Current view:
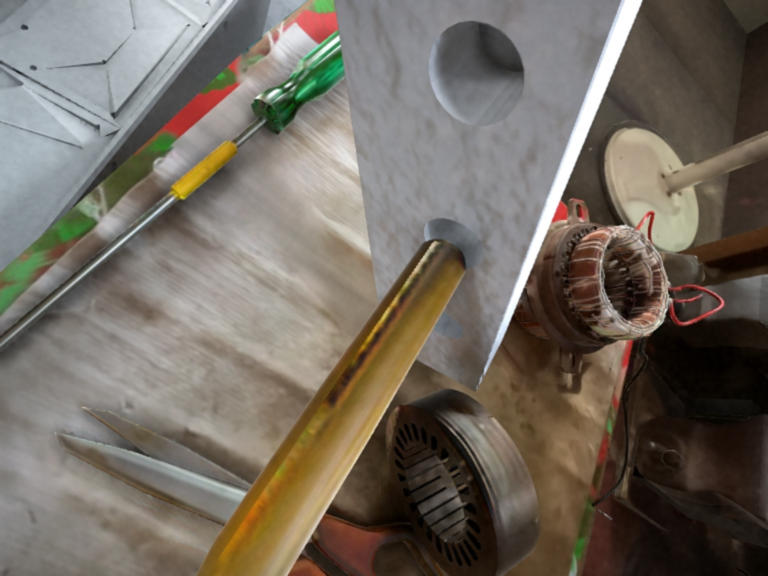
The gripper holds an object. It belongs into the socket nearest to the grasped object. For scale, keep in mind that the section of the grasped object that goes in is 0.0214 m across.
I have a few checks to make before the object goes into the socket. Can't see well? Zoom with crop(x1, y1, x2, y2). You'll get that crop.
crop(280, 150, 560, 430)
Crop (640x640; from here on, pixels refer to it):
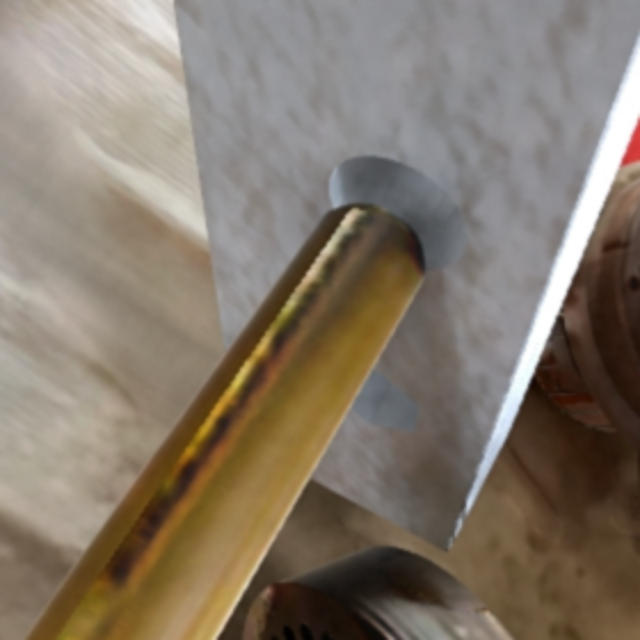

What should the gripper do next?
Shift the object 5.2 mm to the near side. Then push it straight in.

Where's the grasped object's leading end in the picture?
[379, 238]

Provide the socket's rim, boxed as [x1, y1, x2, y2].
[328, 156, 467, 270]

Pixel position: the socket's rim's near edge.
[423, 173]

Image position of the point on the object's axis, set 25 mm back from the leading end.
[308, 343]

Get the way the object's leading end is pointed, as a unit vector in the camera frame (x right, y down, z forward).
[0.53, -0.72, 0.44]

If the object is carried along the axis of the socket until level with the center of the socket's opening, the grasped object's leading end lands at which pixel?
[385, 230]

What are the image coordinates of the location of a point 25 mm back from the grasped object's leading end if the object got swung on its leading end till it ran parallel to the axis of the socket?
[308, 343]
